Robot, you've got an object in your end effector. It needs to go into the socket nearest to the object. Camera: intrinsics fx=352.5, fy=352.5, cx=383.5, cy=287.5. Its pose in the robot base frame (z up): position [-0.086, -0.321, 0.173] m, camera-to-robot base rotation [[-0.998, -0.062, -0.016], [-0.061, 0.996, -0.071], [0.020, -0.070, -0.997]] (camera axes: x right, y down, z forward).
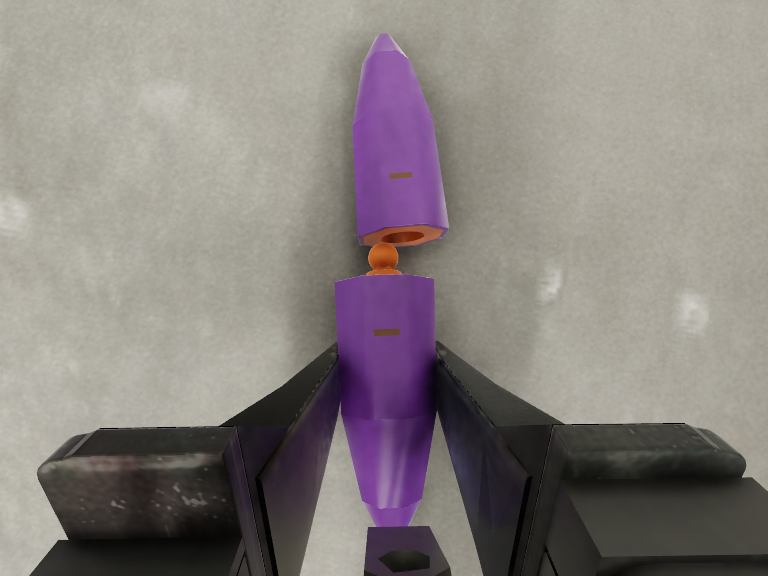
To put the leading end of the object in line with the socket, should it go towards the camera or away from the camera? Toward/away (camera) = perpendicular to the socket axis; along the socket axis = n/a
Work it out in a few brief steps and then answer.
Leading end at (382, 243), socket at (402, 237)
Gap along the axis ≈ 3.3 mm
Pushed straight in, it lands at (382, 234)
Its miss has a component of 4.7 px towards the camera
Scale that way ≈ 0.62 px/mm
Offset = 4.7 / 0.62 = 7.6 mm
Answer: Away
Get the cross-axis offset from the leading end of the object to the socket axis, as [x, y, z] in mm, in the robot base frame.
[-8.0, -1.1, -7.2]
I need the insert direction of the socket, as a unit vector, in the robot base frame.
[0.15, -0.99, -0.02]
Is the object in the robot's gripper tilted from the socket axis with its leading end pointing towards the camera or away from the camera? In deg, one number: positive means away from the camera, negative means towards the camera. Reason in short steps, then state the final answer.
If it were straight, the object would be seen about 78° from end-on
It's seen about 74° from end-on
Its tail end leans 78 - 74 = 4° towards the camera, so its leading end points away from the camera
Answer: 4
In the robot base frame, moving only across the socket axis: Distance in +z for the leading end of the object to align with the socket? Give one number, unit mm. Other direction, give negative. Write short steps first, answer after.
Move right ≈ 7.6 mm, along [-0.99, -0.15, 0.06]
Move away from the camera ≈ 7.7 mm, along [-0.07, 0.01, -1.00]
z: 7.6 × 0.06 + 7.7 × -1.0 = -7.2 mm
Answer: -7.2
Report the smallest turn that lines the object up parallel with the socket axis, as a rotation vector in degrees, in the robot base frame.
[-4, -1, 3]
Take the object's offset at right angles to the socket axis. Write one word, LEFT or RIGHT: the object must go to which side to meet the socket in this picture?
RIGHT
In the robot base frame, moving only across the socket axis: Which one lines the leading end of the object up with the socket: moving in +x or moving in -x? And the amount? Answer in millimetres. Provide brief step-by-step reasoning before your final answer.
Move right ≈ 7.6 mm, along [-0.99, -0.15, 0.06]
Move away from the camera ≈ 7.7 mm, along [-0.07, 0.01, -1.00]
x: 7.6 × -0.99 + 7.7 × -0.07 = -8.1 mm
Answer: 8.1 mm -x
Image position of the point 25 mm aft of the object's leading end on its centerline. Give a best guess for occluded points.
(385, 311)
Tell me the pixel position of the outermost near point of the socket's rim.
(402, 232)
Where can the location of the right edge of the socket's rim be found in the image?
(423, 235)
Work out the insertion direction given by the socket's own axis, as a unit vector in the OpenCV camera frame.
[-0.09, -0.99, 0.09]
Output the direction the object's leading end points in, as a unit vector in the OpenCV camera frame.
[-0.03, -0.99, 0.15]
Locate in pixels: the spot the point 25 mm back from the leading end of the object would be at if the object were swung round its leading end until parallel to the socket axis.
(388, 311)
